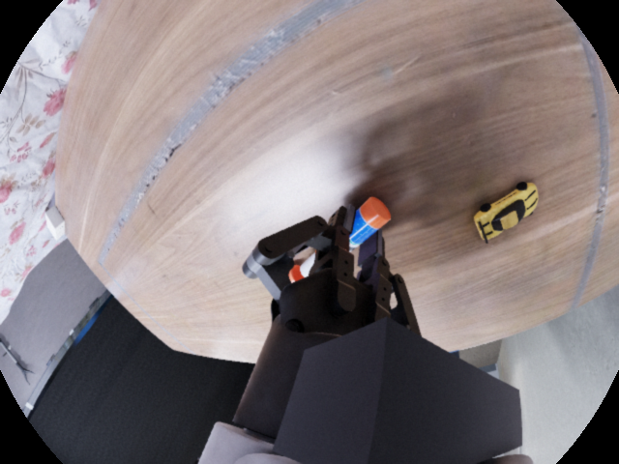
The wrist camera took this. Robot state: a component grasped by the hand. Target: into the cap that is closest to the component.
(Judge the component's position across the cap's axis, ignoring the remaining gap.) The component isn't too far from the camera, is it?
No, it isn't.
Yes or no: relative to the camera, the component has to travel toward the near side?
No
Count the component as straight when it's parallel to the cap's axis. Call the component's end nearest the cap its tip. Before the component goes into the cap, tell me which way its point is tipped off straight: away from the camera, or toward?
Away
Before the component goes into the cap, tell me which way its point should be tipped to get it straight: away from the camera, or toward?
Toward
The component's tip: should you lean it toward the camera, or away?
toward
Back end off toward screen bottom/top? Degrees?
Toward screen top, 10°
